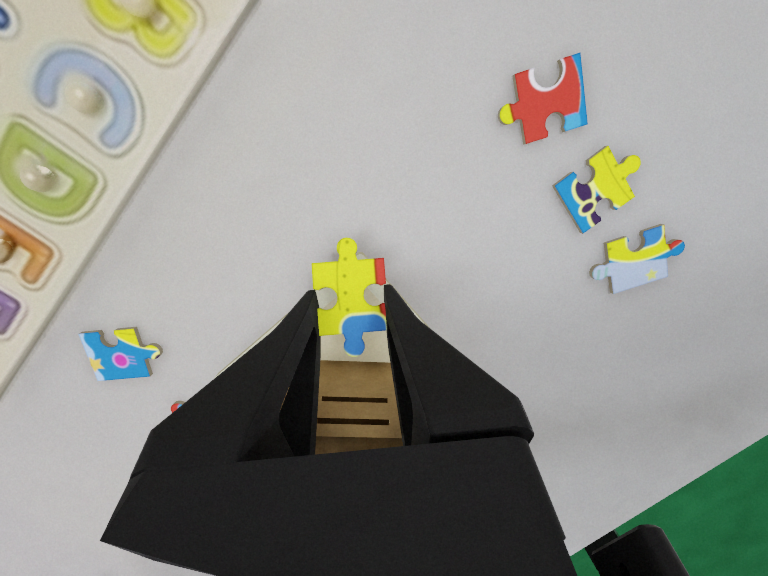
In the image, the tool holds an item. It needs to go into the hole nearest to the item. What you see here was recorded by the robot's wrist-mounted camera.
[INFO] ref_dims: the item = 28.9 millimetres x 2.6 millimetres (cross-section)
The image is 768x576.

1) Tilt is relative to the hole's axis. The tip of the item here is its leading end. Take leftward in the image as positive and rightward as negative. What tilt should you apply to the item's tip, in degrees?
7°

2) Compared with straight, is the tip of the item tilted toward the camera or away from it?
The tip is tilted 22° toward the camera.

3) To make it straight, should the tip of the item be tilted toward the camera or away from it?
The tip should be tilted 22° away from the camera.

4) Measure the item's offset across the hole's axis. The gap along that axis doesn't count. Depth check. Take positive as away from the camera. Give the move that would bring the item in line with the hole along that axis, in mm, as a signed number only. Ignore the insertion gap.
-3.8
